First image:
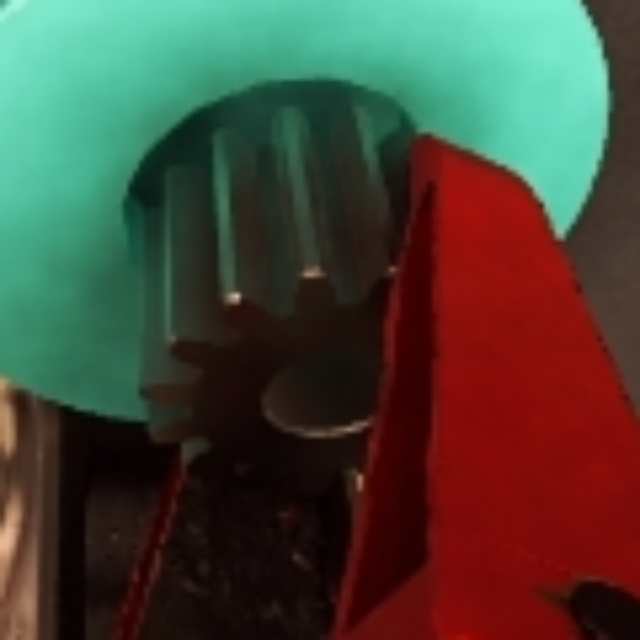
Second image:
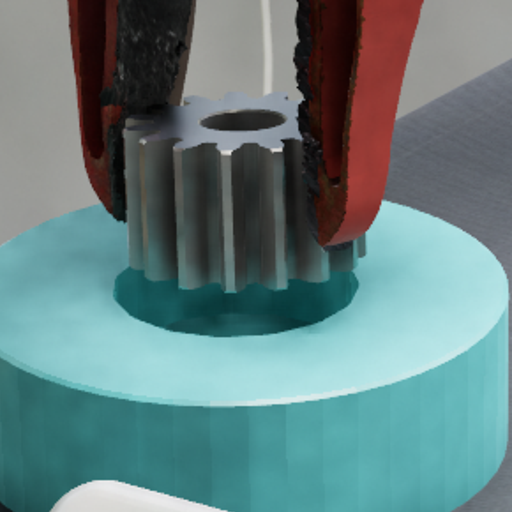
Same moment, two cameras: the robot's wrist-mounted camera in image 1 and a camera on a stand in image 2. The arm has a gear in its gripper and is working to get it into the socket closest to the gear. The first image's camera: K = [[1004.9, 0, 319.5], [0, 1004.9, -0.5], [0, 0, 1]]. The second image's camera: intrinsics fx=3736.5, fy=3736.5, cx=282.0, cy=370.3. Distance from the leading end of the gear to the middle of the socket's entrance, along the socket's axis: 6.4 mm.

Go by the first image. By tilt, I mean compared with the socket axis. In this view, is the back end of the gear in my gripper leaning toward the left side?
Yes
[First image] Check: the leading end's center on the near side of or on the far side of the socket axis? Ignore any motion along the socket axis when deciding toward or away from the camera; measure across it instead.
near side
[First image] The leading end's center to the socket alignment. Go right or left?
left
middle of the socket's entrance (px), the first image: (282, 204)
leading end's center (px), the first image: (306, 223)
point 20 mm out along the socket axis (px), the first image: (317, 321)
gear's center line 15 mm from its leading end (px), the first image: (320, 317)
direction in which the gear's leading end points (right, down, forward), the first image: [-0.13, -0.58, 0.81]
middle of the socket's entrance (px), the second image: (235, 286)
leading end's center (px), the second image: (247, 258)
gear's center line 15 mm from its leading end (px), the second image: (244, 176)
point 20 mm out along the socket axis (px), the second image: (232, 182)
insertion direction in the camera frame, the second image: [0.02, 0.91, 0.42]
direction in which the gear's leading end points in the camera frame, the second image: [0.03, 0.95, 0.31]
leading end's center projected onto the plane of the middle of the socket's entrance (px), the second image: (248, 290)
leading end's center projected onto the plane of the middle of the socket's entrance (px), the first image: (295, 189)
